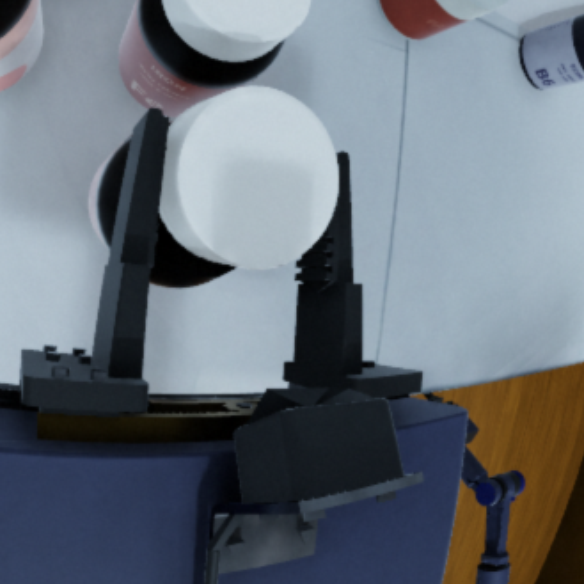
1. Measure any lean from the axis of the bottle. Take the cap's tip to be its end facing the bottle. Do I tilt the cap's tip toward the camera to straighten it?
No.
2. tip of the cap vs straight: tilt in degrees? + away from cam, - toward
-5°
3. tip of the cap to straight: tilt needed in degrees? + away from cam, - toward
+5°
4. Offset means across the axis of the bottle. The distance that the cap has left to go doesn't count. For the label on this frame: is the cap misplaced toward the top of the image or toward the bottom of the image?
Top
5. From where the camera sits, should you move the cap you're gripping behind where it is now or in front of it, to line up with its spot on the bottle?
In front
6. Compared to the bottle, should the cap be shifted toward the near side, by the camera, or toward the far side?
Toward the near side, 7.9 mm.
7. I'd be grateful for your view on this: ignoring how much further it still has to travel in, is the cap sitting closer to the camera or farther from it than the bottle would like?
farther
